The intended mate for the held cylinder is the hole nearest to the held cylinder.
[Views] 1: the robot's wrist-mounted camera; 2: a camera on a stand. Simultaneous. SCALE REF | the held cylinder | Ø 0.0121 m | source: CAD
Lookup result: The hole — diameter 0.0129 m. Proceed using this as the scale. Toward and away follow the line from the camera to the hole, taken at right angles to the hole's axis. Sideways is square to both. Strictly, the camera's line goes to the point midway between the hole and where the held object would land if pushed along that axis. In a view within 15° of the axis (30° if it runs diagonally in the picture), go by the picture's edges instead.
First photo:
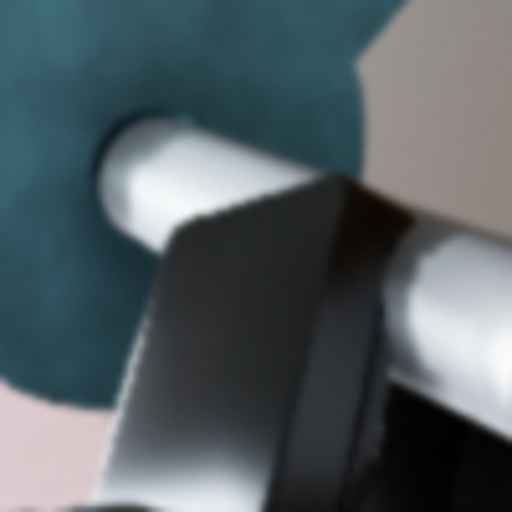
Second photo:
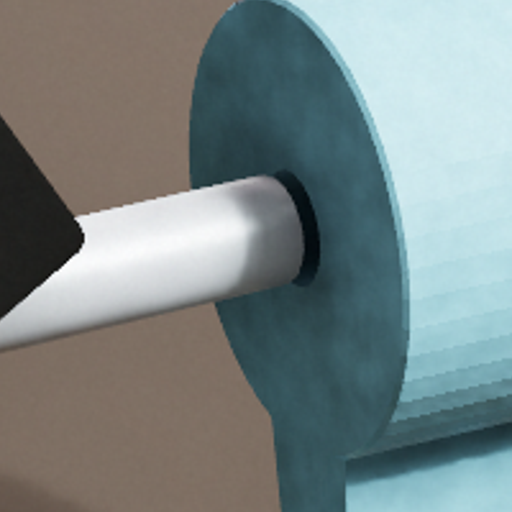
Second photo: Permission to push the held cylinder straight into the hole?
No. Swing the held cylinder's tail end 4 degrees away from the viewer, pivoting on its leading end. Then slide it straight in.
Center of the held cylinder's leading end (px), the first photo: (156, 177)
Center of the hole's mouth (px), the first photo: (151, 171)
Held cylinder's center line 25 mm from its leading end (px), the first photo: (279, 234)
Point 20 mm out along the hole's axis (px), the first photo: (254, 225)
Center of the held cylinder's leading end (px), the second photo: (275, 229)
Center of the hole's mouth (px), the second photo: (292, 228)
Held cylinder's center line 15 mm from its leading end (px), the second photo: (155, 257)
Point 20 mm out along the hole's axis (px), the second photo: (125, 263)
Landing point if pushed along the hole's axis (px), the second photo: (293, 225)
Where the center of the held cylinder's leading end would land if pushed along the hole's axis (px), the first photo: (146, 172)
